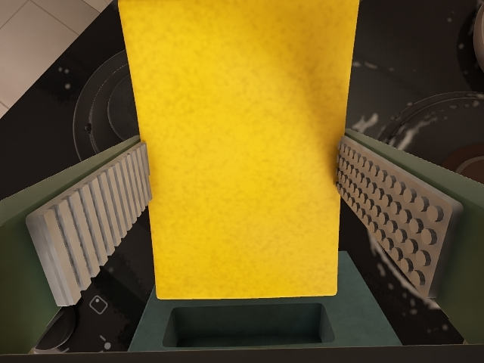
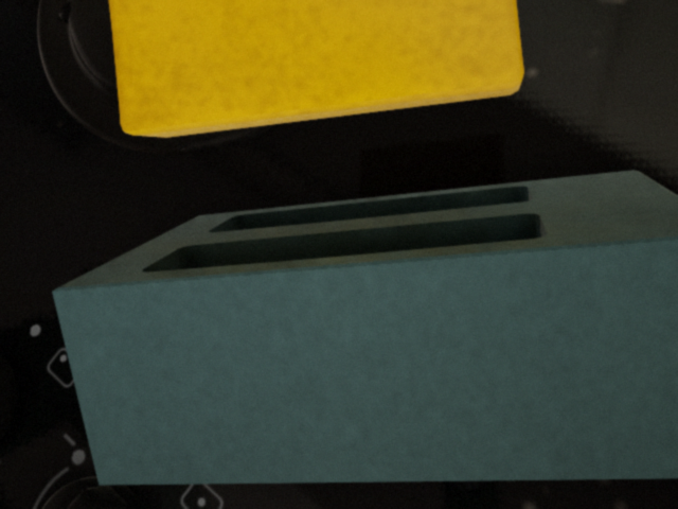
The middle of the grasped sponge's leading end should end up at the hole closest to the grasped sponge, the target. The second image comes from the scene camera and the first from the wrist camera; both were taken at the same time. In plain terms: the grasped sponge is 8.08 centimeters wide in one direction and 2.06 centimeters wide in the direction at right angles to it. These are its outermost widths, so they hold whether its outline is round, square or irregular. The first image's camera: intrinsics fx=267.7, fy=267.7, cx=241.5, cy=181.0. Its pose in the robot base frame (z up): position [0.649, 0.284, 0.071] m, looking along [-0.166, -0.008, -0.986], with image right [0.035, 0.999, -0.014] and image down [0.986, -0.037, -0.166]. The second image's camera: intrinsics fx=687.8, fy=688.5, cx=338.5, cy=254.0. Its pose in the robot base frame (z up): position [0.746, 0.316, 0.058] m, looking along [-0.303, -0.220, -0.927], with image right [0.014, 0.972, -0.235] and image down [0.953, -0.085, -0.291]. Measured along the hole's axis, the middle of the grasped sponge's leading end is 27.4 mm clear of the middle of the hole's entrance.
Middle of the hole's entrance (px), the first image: (247, 324)
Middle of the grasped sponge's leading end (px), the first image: (246, 285)
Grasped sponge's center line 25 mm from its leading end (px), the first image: (244, 237)
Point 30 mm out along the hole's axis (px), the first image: (246, 278)
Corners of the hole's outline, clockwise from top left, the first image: (172, 307), (322, 302), (337, 343), (160, 349)
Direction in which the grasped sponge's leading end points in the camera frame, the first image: [0.03, 0.97, 0.26]
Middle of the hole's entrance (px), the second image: (339, 242)
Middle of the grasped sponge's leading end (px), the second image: (319, 115)
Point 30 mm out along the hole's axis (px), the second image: (320, 101)
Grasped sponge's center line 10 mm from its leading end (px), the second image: (314, 65)
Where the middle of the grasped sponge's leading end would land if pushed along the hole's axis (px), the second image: (337, 245)
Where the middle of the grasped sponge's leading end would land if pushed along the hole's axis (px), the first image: (247, 327)
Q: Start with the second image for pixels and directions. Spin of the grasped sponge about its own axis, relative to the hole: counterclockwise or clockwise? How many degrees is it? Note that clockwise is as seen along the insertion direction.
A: 0 degrees
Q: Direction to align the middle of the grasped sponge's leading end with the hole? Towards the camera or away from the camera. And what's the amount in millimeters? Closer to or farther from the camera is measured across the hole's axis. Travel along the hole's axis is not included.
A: 1.9 mm away
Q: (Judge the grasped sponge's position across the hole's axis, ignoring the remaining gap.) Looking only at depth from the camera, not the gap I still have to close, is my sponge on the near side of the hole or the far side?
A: It's on the near side.
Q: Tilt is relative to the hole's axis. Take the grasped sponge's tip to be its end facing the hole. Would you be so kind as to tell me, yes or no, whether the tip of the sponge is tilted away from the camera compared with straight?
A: No
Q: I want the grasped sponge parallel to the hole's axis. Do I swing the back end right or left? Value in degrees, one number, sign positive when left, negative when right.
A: 2
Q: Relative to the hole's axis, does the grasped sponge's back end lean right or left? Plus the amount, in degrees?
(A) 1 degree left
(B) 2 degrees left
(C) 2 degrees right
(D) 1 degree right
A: C
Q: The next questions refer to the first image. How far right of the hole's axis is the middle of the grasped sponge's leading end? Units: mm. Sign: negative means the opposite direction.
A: -0.1
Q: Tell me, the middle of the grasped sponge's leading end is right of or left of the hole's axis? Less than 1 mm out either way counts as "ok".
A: ok
